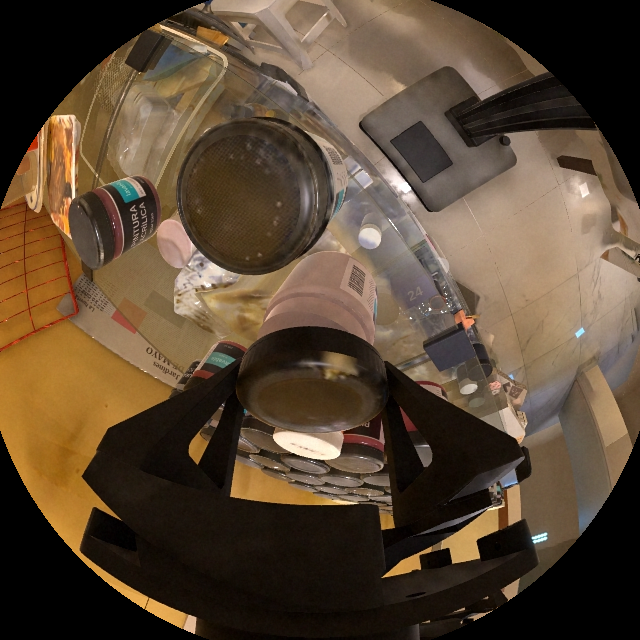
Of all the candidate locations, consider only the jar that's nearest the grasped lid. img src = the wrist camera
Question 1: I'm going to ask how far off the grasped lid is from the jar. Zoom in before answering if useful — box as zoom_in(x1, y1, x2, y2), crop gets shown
zoom_in(260, 180, 550, 470)
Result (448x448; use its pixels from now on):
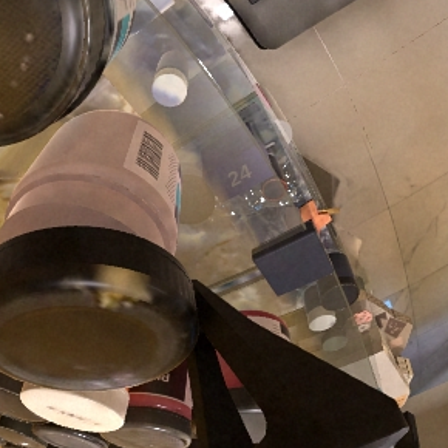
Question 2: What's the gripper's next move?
Tilt the grasped lid's back end 13 degrees left, pivoting on its leading end. Move the grasped lid 6 mm left and 7 mm farther from the camera. Then guide it straight on.
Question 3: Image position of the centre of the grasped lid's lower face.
(81, 309)
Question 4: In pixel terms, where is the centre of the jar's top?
(74, 273)
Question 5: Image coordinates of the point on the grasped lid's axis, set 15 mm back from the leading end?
(79, 351)
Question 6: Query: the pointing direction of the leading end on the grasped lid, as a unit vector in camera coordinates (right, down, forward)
[0.01, -0.65, 0.76]
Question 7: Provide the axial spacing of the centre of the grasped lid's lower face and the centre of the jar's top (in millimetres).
18 mm
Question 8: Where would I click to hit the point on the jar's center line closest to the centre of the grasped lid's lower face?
(59, 314)
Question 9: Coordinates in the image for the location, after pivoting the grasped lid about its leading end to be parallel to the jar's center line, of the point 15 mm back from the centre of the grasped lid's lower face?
(68, 349)
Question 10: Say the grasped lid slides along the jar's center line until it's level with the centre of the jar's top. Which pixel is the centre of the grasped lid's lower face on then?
(95, 266)
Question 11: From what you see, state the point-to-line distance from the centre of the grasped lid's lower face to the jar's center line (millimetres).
9 mm
